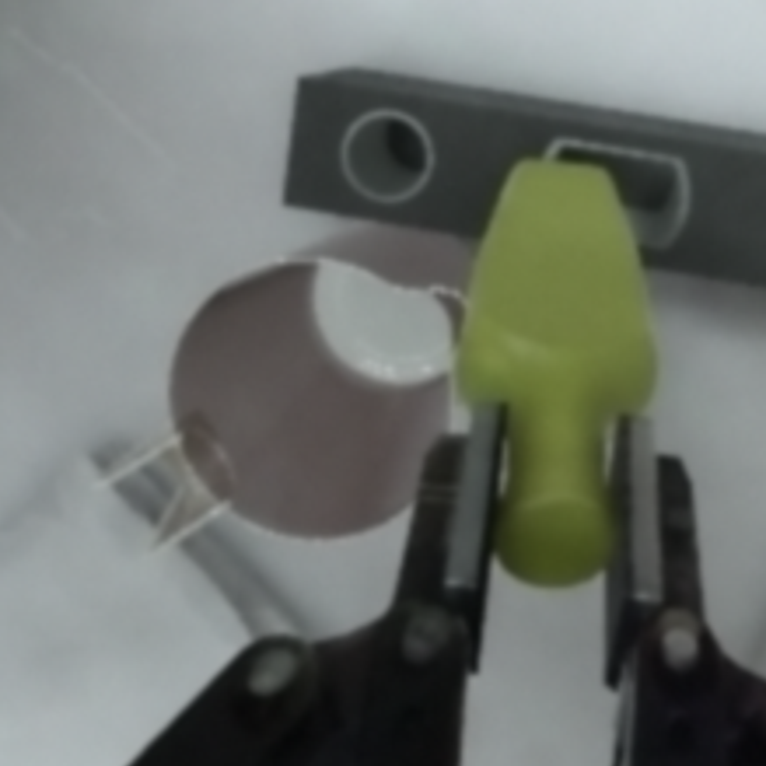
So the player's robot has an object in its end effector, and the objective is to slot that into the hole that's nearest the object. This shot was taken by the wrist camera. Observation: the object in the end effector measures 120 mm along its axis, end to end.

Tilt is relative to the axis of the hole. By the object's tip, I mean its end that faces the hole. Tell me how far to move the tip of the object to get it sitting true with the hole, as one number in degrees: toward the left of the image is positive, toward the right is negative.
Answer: -5°
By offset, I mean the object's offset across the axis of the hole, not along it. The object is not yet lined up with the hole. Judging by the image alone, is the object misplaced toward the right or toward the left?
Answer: Toward the left
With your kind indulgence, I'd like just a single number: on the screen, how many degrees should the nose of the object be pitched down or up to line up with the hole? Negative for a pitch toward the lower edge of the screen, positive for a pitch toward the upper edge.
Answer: -16°
